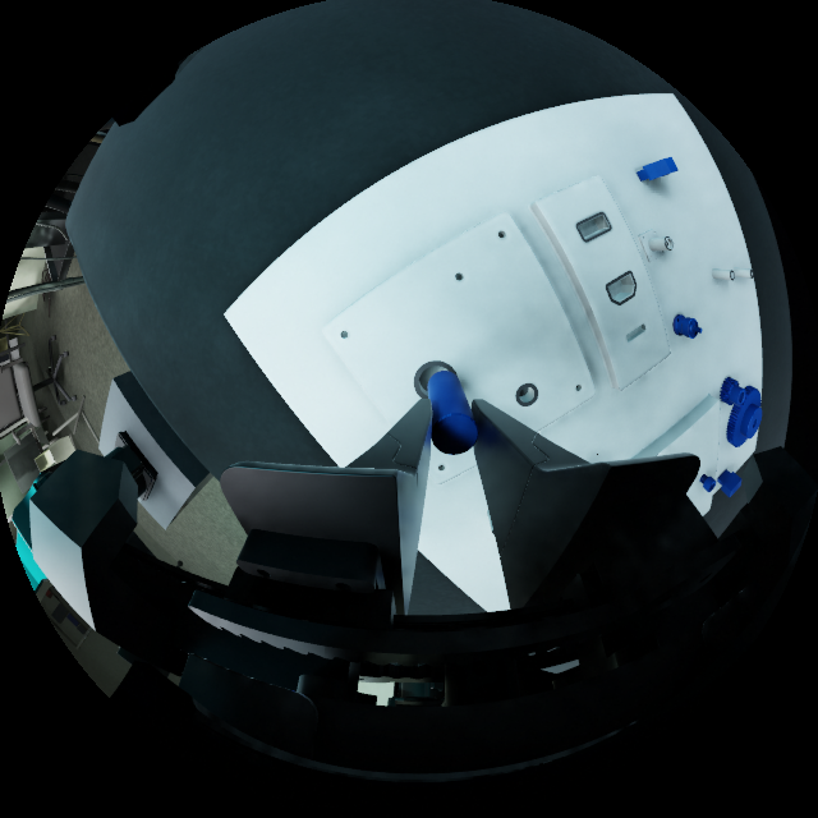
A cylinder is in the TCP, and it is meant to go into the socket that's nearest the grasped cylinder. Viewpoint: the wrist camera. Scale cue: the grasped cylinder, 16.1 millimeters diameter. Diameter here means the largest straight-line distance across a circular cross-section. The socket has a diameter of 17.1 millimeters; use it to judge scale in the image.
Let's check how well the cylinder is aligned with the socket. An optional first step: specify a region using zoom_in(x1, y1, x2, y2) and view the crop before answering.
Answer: zoom_in(390, 330, 520, 460)
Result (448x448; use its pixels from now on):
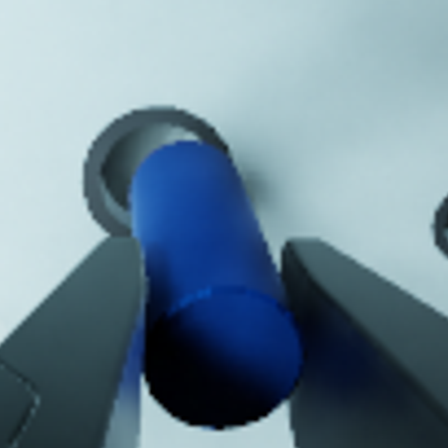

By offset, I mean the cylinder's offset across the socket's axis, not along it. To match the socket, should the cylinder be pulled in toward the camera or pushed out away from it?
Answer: Pulled in

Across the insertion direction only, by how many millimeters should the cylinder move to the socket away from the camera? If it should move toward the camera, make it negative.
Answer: -1 mm

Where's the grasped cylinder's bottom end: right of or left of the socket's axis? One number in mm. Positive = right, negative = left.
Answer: 4

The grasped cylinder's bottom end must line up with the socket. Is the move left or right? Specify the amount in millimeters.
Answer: 4 mm left

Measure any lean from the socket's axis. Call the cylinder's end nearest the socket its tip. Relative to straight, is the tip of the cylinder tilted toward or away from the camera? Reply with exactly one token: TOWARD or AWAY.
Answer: TOWARD

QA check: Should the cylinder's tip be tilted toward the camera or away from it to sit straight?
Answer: The tip should be tilted 1.7° away from the camera.
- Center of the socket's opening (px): x=158, y=181
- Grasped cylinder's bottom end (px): x=186, y=193
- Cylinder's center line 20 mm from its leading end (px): x=198, y=247
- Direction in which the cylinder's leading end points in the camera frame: [0.04, -0.41, 0.91]
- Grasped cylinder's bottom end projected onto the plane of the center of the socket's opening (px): x=184, y=186
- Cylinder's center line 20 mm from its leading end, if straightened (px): x=197, y=243
